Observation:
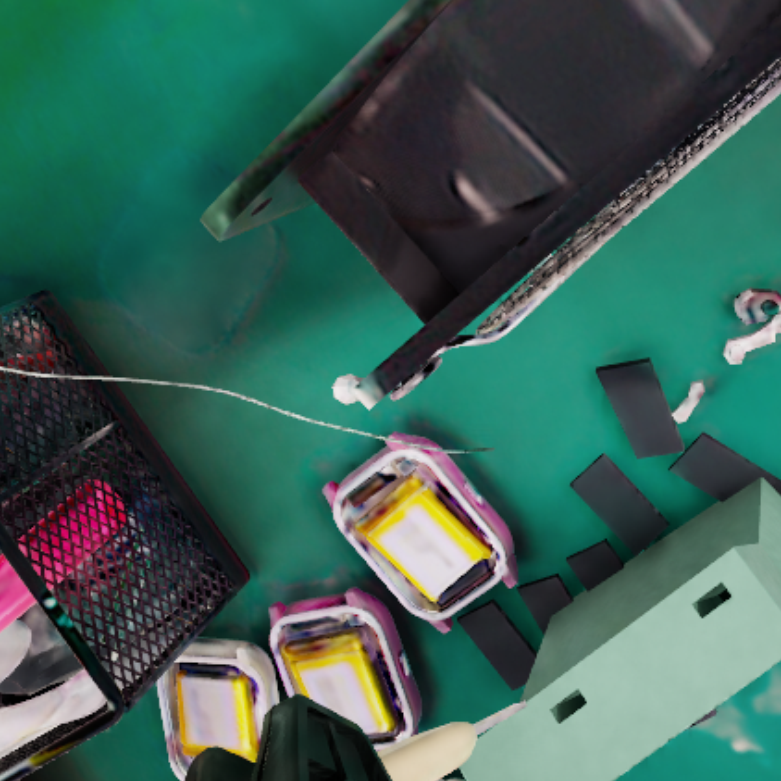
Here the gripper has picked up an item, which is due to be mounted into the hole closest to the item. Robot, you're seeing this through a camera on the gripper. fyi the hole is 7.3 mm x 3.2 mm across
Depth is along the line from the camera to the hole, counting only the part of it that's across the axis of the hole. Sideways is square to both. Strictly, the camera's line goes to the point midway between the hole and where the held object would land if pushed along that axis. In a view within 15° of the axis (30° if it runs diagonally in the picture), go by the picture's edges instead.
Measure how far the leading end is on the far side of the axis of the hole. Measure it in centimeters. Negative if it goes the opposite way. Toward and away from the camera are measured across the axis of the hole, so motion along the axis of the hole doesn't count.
0.41
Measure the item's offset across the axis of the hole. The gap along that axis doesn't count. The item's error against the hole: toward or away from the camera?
Away
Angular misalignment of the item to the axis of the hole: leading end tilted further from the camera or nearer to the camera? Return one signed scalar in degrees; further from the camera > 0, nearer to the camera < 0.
1.0
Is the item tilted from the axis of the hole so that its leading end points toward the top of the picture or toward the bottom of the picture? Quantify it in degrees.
up, 1.3°
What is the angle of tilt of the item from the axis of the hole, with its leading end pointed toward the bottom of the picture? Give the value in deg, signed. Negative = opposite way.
-1.3
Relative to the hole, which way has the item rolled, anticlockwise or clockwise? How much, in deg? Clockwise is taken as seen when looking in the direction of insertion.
clockwise, 16.1°
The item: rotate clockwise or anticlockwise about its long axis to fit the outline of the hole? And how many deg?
anticlockwise, 16.1°
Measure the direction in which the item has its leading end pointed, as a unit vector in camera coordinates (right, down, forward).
[0.35, 0.19, 0.91]
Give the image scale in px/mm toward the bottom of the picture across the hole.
5.5
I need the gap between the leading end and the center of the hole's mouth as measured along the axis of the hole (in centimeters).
1.29 cm
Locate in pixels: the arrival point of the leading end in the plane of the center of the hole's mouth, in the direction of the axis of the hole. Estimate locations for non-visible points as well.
[541, 695]
